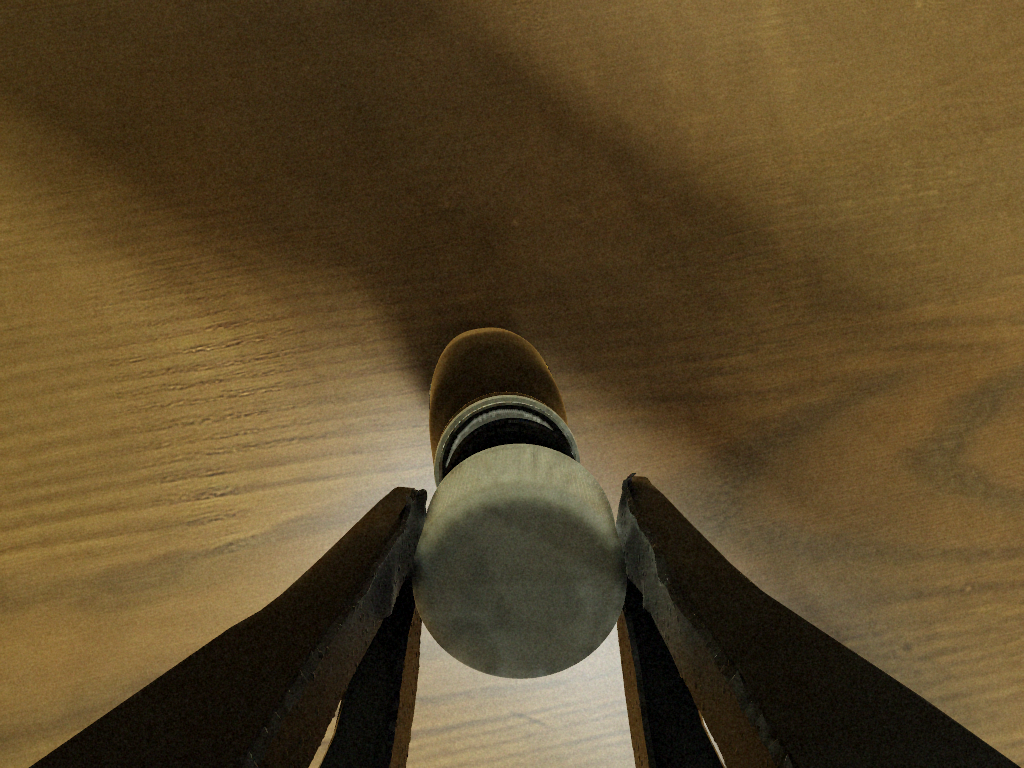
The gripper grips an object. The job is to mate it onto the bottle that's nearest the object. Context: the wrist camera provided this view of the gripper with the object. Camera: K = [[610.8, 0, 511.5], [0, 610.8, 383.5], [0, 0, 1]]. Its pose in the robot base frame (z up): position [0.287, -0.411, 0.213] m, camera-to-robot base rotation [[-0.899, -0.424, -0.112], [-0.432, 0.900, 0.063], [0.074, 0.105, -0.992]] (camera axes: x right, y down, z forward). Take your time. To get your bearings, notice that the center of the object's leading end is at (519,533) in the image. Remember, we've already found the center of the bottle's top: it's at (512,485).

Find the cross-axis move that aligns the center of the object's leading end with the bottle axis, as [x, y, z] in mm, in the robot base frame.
[1.6, -3.4, 0.0]

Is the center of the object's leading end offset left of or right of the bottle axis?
left

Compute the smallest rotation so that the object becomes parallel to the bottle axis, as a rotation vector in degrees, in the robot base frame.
[8, -2, 0]

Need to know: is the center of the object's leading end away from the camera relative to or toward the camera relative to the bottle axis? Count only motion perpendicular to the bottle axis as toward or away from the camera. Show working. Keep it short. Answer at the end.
Leading end at (519,533), bottle at (512,485)
Gap along the axis ≈ 14.6 mm
Pushed straight on, it lands at (512,505)
Its miss has a component of 19.5 px away from the camera
Scale that way ≈ 5.41 px/mm
Offset = 19.5 / 5.41 = 3.6 mm
Final answer: away

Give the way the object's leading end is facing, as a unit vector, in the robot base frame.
[-0.03, -0.13, -0.99]

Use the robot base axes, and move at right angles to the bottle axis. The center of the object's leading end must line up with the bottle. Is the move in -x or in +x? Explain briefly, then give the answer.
Move right ≈ 0.9 mm, along [-0.77, -0.64, 0.00]
Move away from the camera ≈ -3.6 mm, along [-0.64, 0.77, 0.00]
x: 0.9 × -0.77 + -3.6 × -0.64 = 1.6 mm
Final answer: +x

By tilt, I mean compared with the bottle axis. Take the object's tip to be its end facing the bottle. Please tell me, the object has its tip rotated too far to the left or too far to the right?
Too far to the right.

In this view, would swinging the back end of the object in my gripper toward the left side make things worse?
Yes

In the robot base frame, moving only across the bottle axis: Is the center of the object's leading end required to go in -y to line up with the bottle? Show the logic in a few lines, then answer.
Move right ≈ 0.9 mm, along [-0.77, -0.64, 0.00]
Move away from the camera ≈ -3.6 mm, along [-0.64, 0.77, 0.00]
y: 0.9 × -0.64 + -3.6 × 0.77 = -3.3 mm
Final answer: yes

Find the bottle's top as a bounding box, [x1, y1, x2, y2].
[444, 418, 579, 550]

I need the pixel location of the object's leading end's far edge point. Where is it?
(542,616)

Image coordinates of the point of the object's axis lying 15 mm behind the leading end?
(519,584)

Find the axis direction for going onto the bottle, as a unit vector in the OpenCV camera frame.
[-0.07, -0.10, 0.99]

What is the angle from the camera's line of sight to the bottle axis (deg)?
16°

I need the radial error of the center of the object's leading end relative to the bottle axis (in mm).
3.7 mm
